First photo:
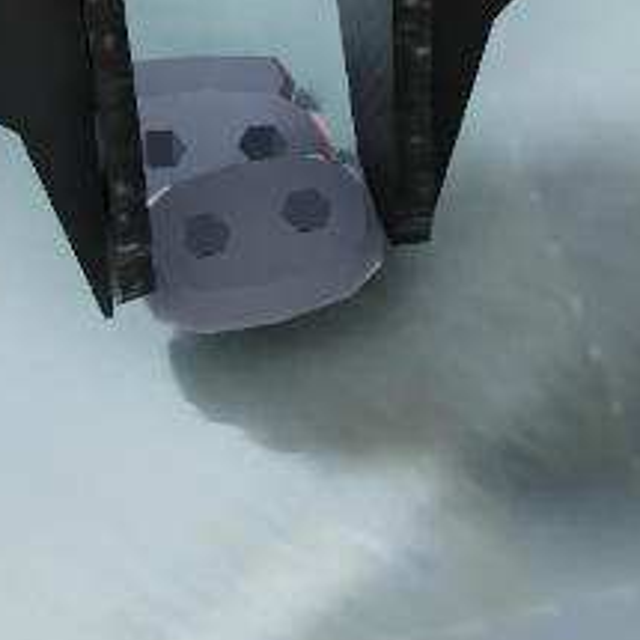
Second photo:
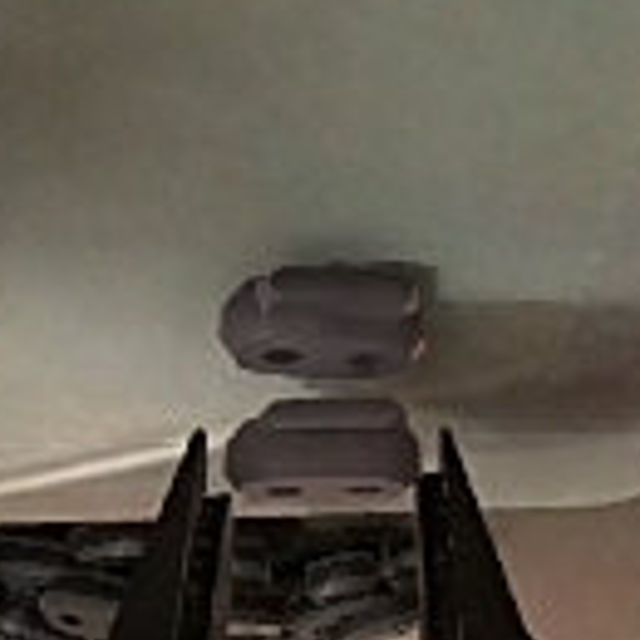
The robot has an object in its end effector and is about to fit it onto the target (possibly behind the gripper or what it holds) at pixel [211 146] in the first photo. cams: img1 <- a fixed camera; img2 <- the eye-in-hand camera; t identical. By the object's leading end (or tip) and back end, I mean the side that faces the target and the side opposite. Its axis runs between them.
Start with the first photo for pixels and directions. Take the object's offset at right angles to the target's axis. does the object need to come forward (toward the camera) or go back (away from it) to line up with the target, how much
back, 14 mm
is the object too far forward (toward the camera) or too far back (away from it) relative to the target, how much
too far forward, 14 mm
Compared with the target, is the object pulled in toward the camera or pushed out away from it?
Pulled in
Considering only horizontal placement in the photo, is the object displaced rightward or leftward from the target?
It's displaced rightward.
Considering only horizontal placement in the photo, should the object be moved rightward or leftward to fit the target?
It should be moved leftward.
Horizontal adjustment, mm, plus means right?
-4 mm
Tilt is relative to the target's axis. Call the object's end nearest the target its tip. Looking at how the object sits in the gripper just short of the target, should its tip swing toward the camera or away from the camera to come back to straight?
Its tip should swing 3° toward the camera.
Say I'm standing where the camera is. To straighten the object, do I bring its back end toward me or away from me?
Away
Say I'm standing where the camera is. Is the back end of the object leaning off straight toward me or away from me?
Toward
